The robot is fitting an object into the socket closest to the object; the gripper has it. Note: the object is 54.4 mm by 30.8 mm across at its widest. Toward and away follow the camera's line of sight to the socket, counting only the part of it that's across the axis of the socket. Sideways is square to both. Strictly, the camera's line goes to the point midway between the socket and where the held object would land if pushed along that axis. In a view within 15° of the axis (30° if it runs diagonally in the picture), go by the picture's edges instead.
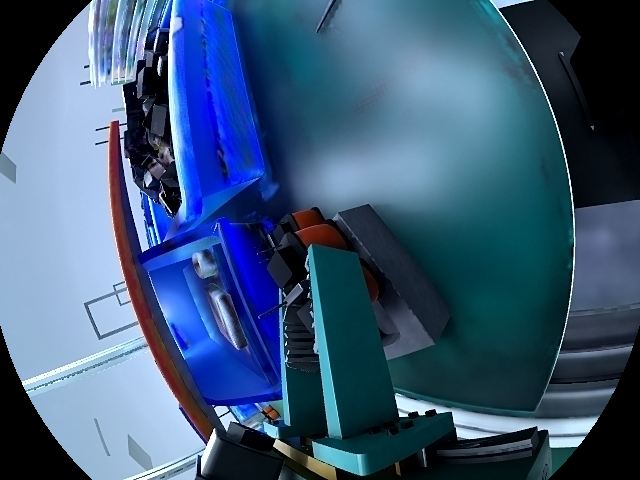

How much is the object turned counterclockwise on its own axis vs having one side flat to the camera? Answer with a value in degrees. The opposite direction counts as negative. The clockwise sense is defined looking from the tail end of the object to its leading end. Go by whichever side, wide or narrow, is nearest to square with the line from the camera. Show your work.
Across its leading end, its midline runs from [318, 230] to [372, 302]
Square to the camera, that would run from [321, 226] to [367, 304]
So it's rolled about 9° counterclockwise
=> 9
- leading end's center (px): [344, 265]
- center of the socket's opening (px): [362, 311]
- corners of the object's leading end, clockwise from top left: [329, 215], [389, 291], [357, 311], [308, 244]
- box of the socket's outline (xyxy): [329, 269, 399, 347]
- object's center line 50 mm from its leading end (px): [274, 305]
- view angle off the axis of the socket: 48 degrees
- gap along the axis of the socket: 4.9 mm
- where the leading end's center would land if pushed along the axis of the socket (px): [349, 262]
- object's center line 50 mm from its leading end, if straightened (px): [273, 304]
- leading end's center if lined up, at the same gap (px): [358, 315]
